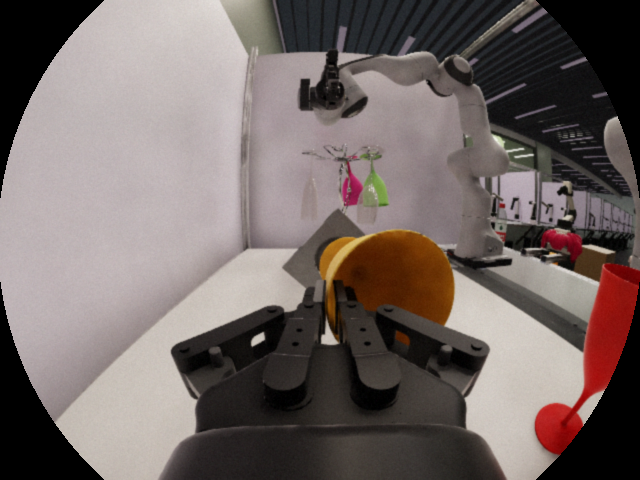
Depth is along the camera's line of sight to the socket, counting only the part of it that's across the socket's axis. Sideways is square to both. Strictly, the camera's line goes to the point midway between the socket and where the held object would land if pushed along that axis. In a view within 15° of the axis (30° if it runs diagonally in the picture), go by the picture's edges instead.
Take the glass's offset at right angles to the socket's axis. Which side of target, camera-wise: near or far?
Near.
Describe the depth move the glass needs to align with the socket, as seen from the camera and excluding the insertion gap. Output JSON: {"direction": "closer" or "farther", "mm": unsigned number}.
{"direction": "farther", "mm": 10.9}
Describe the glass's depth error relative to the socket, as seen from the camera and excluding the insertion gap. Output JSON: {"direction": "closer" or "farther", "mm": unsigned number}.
{"direction": "closer", "mm": 10.9}
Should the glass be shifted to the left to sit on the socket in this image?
Yes
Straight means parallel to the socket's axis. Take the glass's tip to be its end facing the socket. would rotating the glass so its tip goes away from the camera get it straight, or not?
no
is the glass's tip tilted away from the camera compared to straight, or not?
yes
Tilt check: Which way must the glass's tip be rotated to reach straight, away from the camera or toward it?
The tip must be rotated 9.2° toward the camera.
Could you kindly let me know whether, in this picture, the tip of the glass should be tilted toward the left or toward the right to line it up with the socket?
The tip should be tilted toward the right.
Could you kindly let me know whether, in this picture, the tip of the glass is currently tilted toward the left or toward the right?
The tip is tilted toward the left.
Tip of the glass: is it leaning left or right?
Left.
